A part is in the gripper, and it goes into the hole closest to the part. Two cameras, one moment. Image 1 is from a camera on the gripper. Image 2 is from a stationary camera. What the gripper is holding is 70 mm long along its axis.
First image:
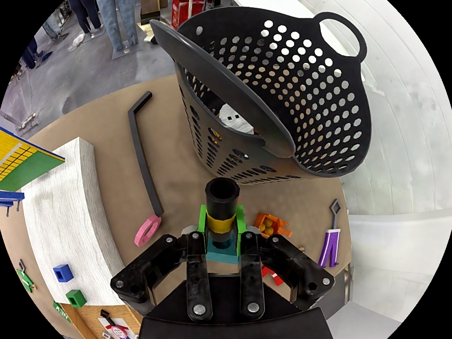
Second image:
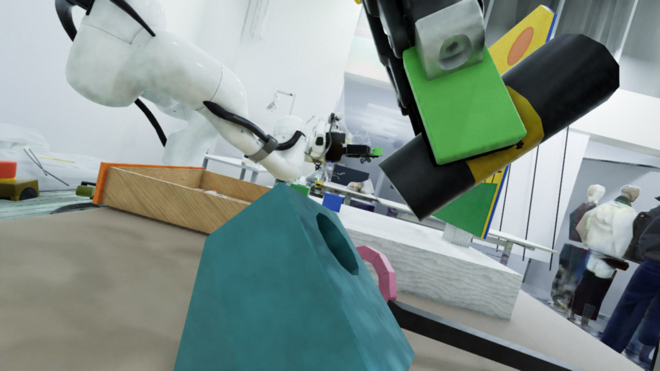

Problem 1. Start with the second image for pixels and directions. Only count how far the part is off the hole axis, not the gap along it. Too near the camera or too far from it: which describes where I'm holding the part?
Too far from it.

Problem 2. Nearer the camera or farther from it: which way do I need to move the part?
Nearer the camera.

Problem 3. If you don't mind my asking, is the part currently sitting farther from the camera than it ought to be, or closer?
farther

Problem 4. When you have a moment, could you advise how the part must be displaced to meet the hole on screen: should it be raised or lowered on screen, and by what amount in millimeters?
Lowered, 3.2 mm

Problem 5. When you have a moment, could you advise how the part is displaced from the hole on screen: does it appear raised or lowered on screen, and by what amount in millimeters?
Raised, 3.2 mm
